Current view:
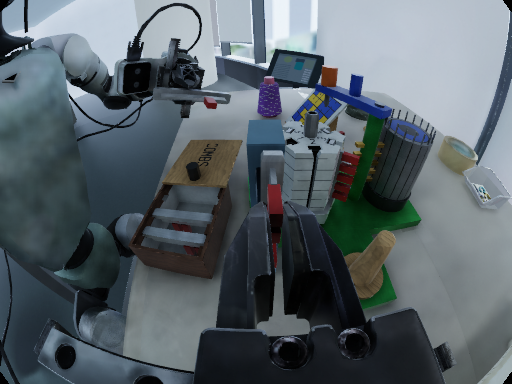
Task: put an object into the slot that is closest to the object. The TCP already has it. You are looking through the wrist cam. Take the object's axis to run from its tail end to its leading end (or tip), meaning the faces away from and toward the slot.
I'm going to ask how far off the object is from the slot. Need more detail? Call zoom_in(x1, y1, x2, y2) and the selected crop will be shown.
zoom_in(170, 20, 440, 290)
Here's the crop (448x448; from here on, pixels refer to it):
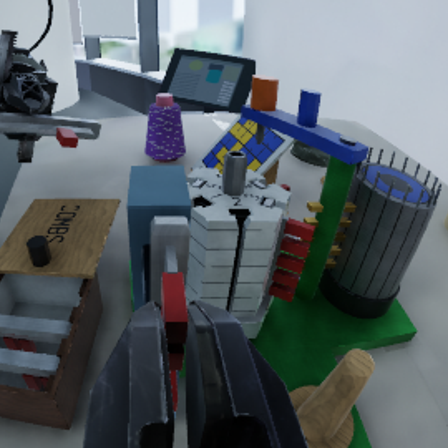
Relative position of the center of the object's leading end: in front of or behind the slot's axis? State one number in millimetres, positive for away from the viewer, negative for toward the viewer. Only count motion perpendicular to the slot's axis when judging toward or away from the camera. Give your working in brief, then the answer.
Leading end at [166, 304], slot at [158, 320]
Gap along the axis ≈ 7.9 mm
Pushed straight in, it lands at [165, 290]
Its miss has a component of 29.4 px toward the viewer
Scale that way ≈ 1.63 px/mm
Offset = 29.4 / 1.63 = 18.0 mm
Answer: -18.0
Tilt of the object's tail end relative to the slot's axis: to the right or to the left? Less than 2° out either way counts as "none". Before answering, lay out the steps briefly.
Leading end at [166, 304]
30 mm back along its center line: [169, 370]
If it were straight, that would be at [168, 370]
The difference has a component of 1.5 px to the right
At about 3.02 px/mm, that's 1.5 / 3.02 = 0.5 mm
Its tail end leans asin(0.5 / 30) = 1° that way, so its leading end points to the left
Answer: none
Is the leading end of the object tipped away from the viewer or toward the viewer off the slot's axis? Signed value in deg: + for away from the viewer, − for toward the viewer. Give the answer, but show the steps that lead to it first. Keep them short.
If it were straight, the object would be seen about 47° from end-on
It's seen about 47° from end-on
Its tail end leans 47 - 47 = 0°
Answer: 0
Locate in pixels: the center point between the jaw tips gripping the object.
[172, 316]
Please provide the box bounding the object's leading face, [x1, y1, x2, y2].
[150, 214, 188, 364]
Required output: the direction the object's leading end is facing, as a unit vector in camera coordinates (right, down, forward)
[0.00, -0.69, 0.72]
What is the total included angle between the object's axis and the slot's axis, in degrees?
1
